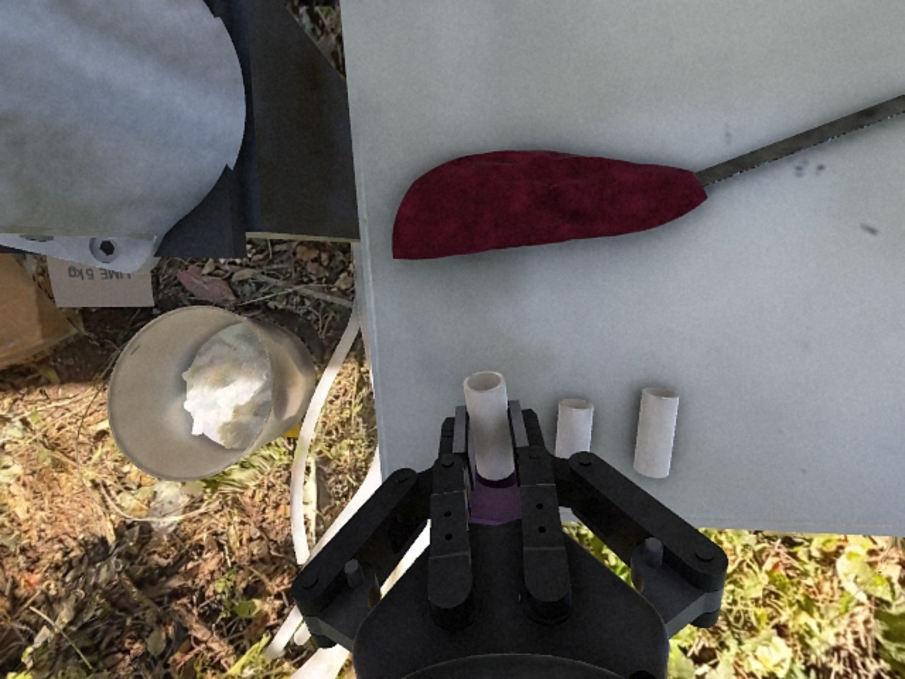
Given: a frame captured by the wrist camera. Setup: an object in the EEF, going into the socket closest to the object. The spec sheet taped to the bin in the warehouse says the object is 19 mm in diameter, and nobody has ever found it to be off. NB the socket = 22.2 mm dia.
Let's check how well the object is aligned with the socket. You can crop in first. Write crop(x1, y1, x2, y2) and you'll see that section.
crop(410, 280, 620, 490)
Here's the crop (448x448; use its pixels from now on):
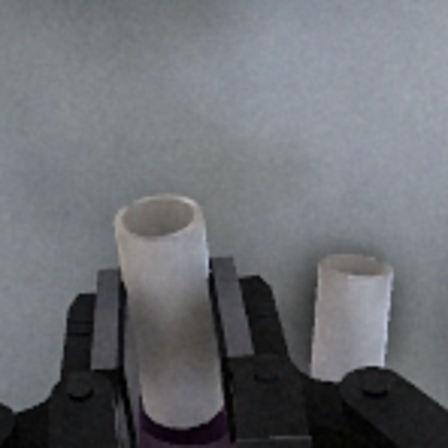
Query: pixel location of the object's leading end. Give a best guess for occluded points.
(183, 399)
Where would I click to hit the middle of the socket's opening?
(183, 420)
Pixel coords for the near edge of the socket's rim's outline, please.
(181, 445)
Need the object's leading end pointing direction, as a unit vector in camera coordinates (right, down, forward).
[0.15, 0.90, 0.41]
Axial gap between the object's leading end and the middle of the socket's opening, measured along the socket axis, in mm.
6.5 mm
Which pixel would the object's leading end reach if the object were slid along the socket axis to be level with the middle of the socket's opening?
(181, 424)
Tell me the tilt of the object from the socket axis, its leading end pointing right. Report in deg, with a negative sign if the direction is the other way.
9
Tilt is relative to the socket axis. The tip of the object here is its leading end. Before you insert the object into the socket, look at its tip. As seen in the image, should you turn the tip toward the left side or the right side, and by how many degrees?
The left side, 9 degrees
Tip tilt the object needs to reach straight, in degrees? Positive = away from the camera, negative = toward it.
-13°
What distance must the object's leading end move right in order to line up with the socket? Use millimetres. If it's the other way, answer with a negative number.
0.3
